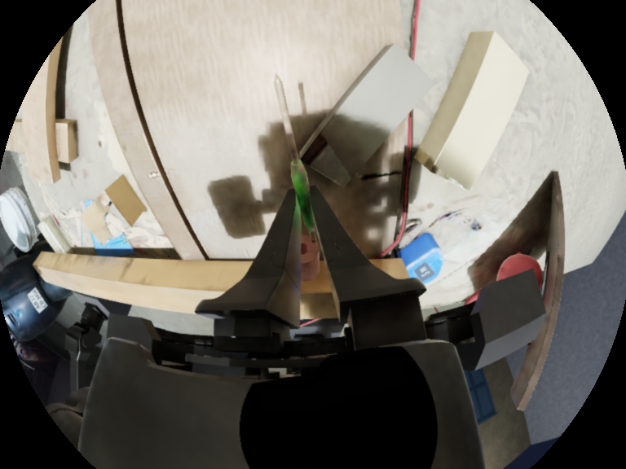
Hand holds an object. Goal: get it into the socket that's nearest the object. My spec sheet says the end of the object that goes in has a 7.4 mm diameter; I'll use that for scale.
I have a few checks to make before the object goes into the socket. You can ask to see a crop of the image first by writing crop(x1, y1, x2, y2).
crop(250, 180, 350, 280)
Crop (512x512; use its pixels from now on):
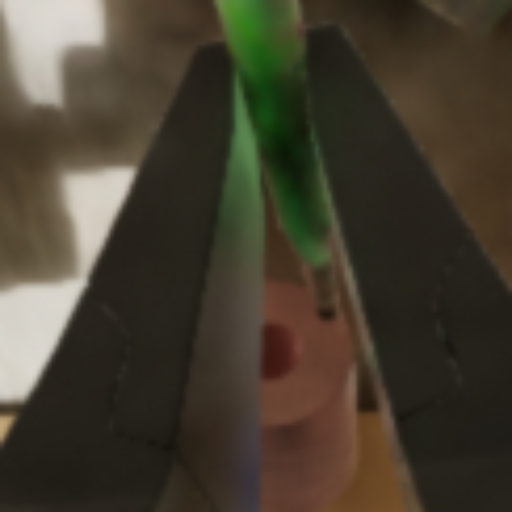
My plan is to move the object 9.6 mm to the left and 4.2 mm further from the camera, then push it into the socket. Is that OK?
No. Tilt the object's rear end 4° to the right, pivoting on its leading end. Then make that move, and guide it straight in.
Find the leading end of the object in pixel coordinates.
[328, 312]
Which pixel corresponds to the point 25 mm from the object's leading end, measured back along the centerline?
[303, 205]
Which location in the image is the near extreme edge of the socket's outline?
[270, 380]
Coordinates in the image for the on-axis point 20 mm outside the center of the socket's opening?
[254, 281]
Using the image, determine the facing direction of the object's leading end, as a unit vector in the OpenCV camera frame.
[0.12, 0.55, 0.83]
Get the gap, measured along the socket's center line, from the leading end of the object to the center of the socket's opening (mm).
16.0 mm
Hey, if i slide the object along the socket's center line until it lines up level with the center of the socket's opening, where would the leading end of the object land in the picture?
[332, 366]
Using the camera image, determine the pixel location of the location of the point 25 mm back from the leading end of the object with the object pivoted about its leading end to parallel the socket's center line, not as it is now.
[319, 205]
